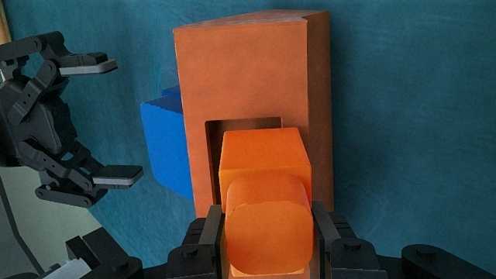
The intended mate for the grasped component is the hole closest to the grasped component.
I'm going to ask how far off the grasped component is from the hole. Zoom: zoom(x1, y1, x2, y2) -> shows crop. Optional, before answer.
zoom(130, 19, 390, 279)
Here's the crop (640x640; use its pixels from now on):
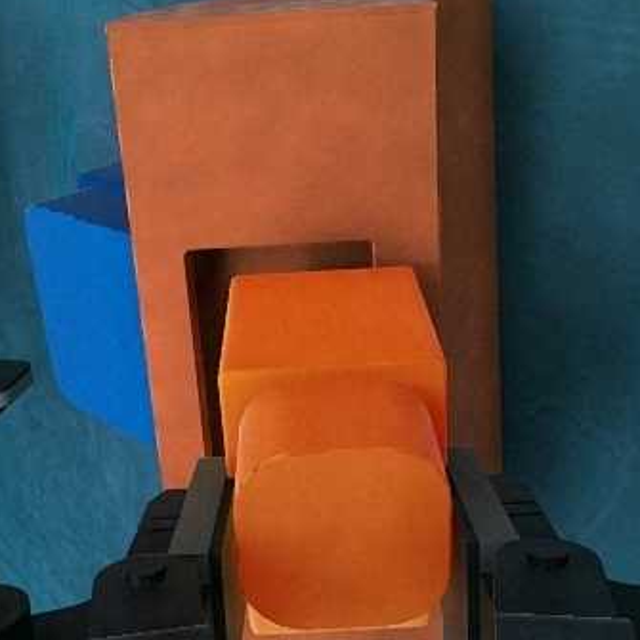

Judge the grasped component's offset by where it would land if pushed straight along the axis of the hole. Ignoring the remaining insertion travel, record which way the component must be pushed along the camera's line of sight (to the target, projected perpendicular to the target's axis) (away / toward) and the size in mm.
Toward, 1.8 mm

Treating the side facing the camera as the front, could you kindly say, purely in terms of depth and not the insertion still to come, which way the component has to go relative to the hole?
Toward the front

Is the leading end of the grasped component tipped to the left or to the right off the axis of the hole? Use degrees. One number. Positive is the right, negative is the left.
-1

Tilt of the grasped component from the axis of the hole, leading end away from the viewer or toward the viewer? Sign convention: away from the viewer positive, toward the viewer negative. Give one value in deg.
-2

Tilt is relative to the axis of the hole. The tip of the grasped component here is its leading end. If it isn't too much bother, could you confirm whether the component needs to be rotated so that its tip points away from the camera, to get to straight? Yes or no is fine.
Yes

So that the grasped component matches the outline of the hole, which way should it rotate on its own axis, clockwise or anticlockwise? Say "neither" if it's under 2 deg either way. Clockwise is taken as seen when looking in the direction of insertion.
neither

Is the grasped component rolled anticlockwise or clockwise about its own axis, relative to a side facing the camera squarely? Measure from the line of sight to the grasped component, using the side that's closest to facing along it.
Clockwise
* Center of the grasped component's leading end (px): (329, 428)
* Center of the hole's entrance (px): (290, 409)
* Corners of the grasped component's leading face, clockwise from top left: (230, 275), (413, 265), (416, 563), (255, 572)
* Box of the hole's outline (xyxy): [182, 239, 386, 560]
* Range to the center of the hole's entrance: 18.9 cm
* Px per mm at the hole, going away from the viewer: 4.7
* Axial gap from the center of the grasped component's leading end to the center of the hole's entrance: 0.0044 m
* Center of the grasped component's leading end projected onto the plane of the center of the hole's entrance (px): (328, 418)
